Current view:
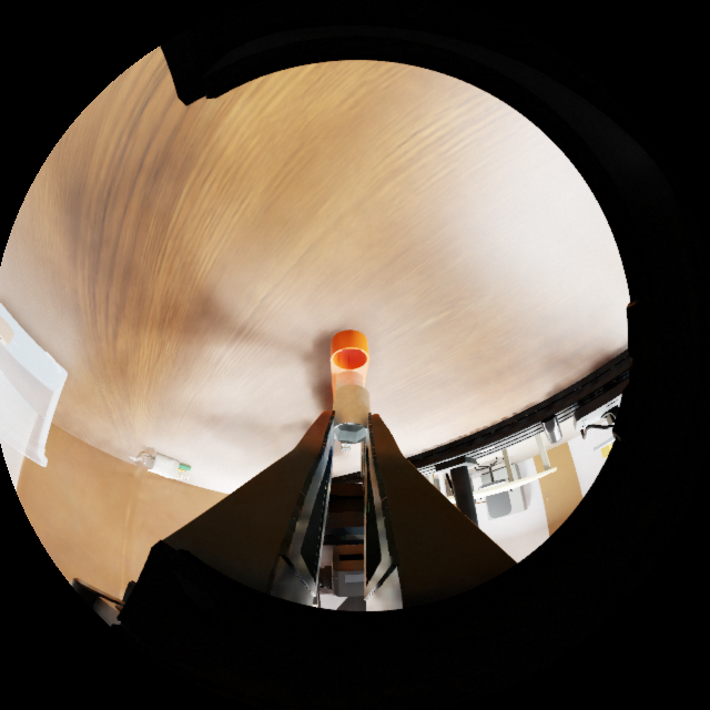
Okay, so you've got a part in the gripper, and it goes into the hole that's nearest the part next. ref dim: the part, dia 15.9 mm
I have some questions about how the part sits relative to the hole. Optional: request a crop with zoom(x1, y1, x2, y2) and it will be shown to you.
zoom(280, 310, 440, 470)
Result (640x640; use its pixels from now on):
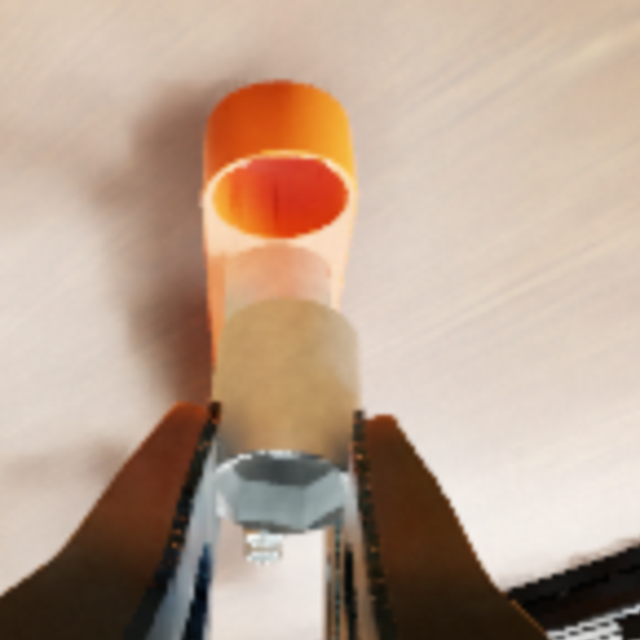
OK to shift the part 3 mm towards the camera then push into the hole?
No. Tilt the part's back end 3.4° right and 13.6° away from the camera, pivoting on its leading end. Then make that move, and slide it straight in.
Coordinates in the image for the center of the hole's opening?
[280, 199]
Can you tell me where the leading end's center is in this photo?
[288, 344]
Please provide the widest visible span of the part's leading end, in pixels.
141 px
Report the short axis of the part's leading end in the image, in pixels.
96 px
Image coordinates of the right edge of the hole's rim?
[347, 196]
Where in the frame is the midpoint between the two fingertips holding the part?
[284, 458]
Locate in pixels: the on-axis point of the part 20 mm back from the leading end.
[282, 491]
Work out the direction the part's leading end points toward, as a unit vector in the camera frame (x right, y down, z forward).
[0.02, -0.61, 0.79]
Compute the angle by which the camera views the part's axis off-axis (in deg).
47.0°
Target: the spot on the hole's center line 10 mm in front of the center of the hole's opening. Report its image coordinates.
[283, 269]
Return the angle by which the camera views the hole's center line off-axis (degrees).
52.3°
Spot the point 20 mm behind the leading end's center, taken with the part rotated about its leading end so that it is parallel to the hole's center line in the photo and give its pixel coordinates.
[295, 512]
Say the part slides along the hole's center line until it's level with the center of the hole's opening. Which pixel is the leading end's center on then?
[283, 216]
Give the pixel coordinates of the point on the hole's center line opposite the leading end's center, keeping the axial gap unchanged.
[285, 329]
